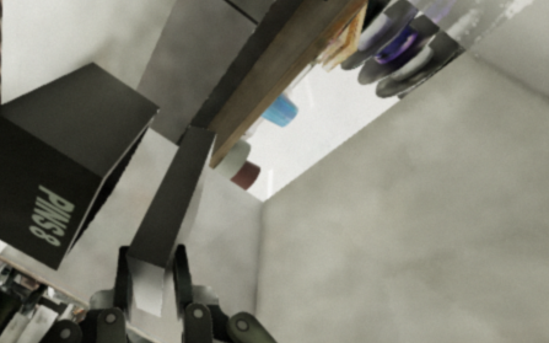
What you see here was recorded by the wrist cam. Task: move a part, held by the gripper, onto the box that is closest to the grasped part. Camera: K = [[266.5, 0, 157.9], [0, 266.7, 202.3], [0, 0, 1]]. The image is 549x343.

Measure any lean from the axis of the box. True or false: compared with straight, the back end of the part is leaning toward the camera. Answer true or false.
true
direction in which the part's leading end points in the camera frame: [-0.93, -0.30, 0.20]
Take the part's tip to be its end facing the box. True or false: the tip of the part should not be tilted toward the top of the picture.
False
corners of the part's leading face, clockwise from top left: [189, 124], [178, 208], [137, 307], [125, 253]
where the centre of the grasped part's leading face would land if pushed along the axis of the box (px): [107, 189]
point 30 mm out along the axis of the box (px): [144, 209]
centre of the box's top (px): [109, 187]
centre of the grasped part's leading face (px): [161, 223]
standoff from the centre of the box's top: 44.8 mm
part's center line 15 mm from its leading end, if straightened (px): [178, 233]
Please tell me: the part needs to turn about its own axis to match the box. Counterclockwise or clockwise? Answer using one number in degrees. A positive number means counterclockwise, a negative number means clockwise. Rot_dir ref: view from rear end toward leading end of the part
-16.4
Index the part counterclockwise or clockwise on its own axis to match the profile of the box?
clockwise
